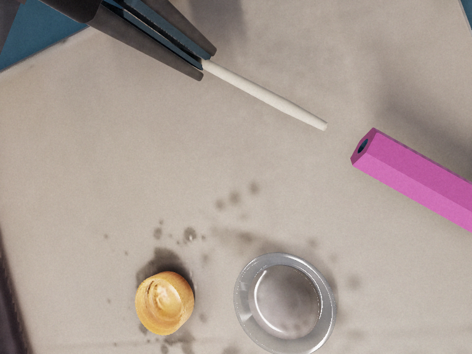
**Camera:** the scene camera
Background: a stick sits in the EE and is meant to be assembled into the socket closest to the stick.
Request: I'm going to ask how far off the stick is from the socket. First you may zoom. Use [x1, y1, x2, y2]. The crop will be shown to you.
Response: [260, 60, 390, 190]
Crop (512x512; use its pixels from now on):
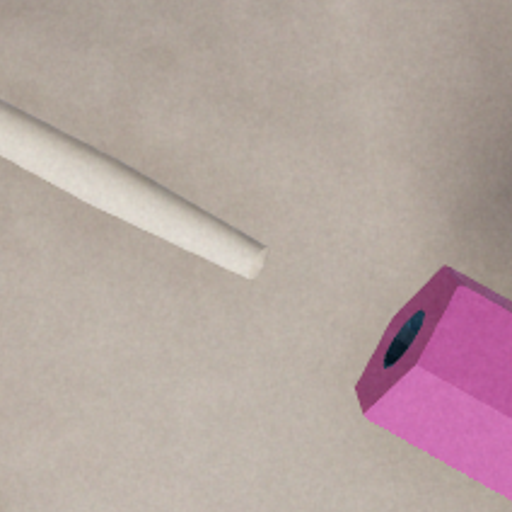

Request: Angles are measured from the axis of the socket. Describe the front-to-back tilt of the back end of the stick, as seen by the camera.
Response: Leaning away from the camera
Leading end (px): [263, 265]
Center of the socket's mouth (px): [403, 339]
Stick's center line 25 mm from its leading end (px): [46, 151]
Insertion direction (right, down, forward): [0.87, 0.50, -0.03]
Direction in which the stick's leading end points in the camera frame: [0.72, 0.52, -0.45]
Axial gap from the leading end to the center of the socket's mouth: 14.5 mm
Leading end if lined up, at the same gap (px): [263, 260]
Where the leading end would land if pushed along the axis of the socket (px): [405, 345]
